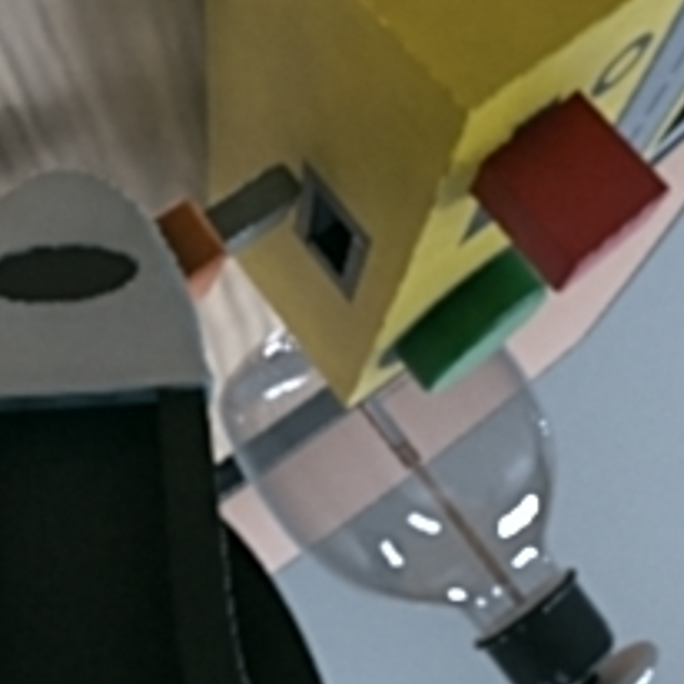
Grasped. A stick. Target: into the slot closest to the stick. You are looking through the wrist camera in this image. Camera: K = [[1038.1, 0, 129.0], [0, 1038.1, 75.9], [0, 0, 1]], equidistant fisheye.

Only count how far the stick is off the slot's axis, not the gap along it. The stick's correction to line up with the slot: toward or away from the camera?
Away
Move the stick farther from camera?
Yes
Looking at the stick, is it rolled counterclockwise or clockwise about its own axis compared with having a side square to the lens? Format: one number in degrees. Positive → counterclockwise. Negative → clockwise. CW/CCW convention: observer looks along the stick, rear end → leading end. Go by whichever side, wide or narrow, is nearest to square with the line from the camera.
9.1
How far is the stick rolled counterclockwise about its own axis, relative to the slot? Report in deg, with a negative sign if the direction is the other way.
-11.1
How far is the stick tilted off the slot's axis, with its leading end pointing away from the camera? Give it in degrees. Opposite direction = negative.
0.9
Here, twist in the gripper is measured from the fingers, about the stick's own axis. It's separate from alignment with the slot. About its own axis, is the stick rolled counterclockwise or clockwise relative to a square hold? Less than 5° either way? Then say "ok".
Clockwise
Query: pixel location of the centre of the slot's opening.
[329, 235]
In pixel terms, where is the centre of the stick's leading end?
[287, 187]
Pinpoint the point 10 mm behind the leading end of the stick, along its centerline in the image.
[228, 227]
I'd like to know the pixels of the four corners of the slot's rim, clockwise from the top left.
[317, 192], [351, 234], [340, 275], [309, 236]
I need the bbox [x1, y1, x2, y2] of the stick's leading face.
[268, 156, 308, 217]
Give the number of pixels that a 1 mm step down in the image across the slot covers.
7.0
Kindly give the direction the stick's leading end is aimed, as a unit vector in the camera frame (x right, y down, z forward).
[0.83, -0.49, 0.26]
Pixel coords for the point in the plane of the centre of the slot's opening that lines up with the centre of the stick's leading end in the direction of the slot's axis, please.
[307, 175]
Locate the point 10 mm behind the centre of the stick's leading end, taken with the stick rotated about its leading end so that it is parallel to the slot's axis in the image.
[226, 226]
